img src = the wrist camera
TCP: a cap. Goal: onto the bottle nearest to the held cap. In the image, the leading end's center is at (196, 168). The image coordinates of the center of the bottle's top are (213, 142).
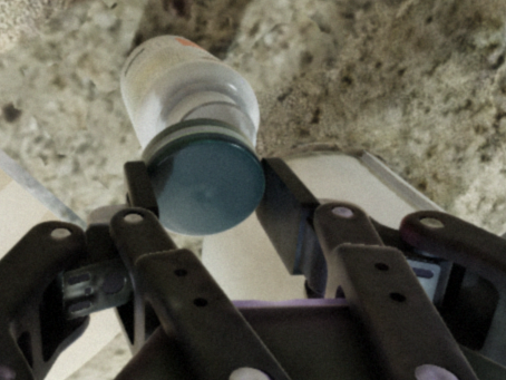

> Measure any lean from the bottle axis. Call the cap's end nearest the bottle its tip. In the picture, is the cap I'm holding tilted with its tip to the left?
No

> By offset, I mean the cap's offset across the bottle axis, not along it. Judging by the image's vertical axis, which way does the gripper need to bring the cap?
Up

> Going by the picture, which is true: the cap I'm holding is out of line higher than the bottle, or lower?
lower

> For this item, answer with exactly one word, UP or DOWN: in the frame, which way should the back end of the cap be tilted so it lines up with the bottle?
UP

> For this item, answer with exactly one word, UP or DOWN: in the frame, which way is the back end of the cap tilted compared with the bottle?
DOWN

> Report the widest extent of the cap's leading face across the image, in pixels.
119 px

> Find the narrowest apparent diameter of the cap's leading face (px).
95 px

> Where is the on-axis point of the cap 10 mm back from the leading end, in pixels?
(201, 186)

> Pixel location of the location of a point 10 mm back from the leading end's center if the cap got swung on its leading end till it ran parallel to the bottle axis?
(204, 180)

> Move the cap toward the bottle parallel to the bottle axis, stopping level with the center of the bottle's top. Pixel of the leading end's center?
(187, 153)

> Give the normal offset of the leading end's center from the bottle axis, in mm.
10 mm
